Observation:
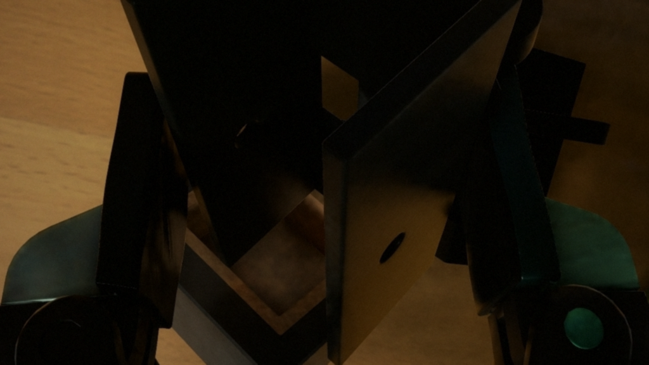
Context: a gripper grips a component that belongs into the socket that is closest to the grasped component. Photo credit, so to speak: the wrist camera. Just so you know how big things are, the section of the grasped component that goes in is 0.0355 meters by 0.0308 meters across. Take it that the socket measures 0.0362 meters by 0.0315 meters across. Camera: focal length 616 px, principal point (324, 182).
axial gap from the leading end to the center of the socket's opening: 10 mm
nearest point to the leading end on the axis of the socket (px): (279, 203)
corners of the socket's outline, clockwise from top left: (174, 215), (268, 158), (368, 243), (279, 317)
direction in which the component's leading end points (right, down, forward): [0.02, 0.52, 0.85]

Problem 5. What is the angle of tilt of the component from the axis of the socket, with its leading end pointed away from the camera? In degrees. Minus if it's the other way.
13
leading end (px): (325, 262)

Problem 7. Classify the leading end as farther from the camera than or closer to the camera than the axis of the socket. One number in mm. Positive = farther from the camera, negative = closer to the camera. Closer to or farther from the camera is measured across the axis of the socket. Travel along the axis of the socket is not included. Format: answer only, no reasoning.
-13

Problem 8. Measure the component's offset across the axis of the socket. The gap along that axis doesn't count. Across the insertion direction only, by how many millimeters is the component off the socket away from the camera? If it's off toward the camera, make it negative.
-13 mm
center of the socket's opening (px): (273, 229)
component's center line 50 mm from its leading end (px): (320, 127)
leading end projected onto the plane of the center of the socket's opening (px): (316, 286)

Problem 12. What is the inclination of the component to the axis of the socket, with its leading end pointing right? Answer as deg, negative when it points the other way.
10

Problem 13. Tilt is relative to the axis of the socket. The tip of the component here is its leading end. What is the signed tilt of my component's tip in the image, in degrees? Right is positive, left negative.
10°
